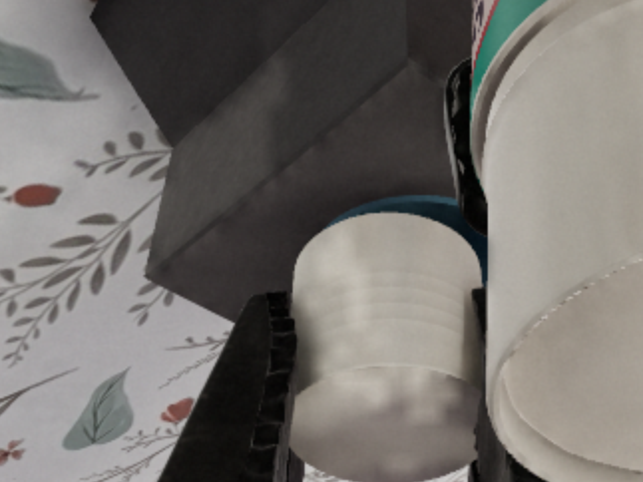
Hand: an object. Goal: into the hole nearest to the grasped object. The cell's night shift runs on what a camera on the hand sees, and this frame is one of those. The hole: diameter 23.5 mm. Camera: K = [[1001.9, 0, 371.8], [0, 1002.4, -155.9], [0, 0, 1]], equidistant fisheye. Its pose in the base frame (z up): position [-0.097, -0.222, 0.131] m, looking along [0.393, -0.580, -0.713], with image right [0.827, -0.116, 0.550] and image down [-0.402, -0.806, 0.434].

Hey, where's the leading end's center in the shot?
(387, 279)

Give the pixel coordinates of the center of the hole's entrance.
(416, 263)

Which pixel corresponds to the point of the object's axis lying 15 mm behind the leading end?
(389, 387)

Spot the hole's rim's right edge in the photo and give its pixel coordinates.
(512, 260)

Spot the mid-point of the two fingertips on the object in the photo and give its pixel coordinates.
(383, 336)

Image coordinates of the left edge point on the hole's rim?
(319, 264)

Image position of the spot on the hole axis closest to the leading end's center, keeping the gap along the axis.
(417, 339)

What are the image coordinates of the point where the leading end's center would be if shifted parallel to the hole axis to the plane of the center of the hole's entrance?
(387, 200)

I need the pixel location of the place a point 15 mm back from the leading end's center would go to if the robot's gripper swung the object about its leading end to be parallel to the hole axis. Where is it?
(387, 398)

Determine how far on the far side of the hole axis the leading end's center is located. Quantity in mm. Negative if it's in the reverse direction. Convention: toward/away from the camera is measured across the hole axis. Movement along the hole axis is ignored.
-12.0

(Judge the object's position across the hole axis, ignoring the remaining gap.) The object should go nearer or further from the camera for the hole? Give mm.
Further, 12.0 mm.

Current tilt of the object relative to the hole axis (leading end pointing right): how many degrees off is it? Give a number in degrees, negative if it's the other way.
-0.8

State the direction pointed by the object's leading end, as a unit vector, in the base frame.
[0.51, -0.26, -0.82]

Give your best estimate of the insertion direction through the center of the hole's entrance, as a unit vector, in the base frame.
[0.55, -0.13, -0.83]

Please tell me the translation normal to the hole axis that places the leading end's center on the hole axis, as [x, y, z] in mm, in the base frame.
[1.0, -12.1, 2.5]

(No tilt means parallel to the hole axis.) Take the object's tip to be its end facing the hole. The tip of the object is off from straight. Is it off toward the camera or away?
away

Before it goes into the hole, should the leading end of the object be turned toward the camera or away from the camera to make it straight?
toward

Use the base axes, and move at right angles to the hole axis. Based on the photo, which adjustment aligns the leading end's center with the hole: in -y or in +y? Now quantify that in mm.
-y, 12.1 mm

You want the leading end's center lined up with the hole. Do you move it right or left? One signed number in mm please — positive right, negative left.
3.3

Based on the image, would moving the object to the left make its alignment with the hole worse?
Yes

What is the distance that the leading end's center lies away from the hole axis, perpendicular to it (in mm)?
12.4 mm
